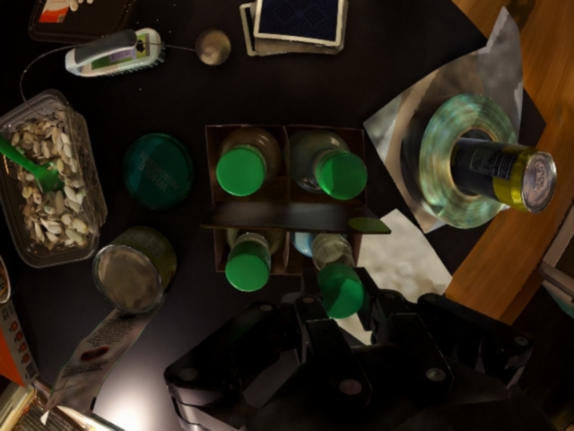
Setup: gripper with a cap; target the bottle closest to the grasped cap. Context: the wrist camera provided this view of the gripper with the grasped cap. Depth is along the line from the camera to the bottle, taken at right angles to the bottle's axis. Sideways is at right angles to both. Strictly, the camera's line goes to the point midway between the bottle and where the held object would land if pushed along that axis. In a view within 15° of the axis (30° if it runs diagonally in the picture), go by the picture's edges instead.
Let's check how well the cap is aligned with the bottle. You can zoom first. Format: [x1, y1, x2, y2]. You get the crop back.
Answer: [280, 230, 380, 330]
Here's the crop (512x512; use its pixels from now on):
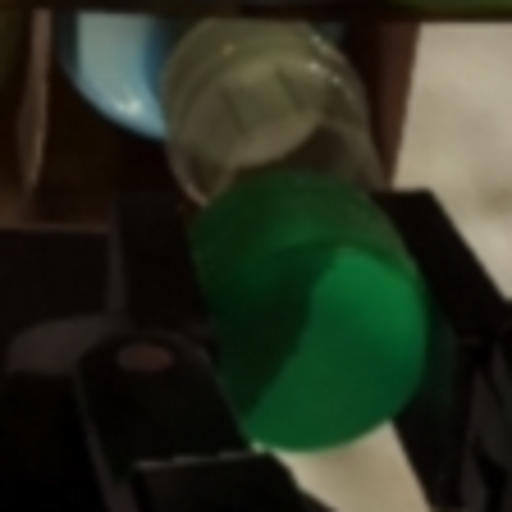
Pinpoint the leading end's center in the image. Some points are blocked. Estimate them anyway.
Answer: [284, 273]
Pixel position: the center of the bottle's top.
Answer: [300, 192]
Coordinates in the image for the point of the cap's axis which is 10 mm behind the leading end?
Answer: [301, 314]
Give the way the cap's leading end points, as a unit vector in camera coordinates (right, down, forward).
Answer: [-0.02, -0.21, 0.98]
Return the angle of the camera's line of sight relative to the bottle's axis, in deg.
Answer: 30
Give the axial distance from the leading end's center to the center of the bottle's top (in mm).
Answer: 8.7
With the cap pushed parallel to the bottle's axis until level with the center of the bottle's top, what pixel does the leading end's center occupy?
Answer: [268, 236]
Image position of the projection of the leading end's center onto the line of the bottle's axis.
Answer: [318, 227]
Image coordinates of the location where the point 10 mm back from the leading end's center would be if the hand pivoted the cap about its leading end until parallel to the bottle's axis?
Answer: [304, 320]
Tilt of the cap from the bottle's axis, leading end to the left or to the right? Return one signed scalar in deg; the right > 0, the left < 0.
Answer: 0
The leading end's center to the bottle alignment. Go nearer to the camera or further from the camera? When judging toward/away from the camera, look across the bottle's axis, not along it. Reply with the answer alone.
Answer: Nearer
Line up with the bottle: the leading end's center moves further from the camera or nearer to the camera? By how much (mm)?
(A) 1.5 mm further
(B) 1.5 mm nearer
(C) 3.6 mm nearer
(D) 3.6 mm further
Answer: C
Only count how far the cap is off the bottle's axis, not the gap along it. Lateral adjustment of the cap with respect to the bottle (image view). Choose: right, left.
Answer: Right
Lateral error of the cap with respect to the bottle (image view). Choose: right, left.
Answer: Left
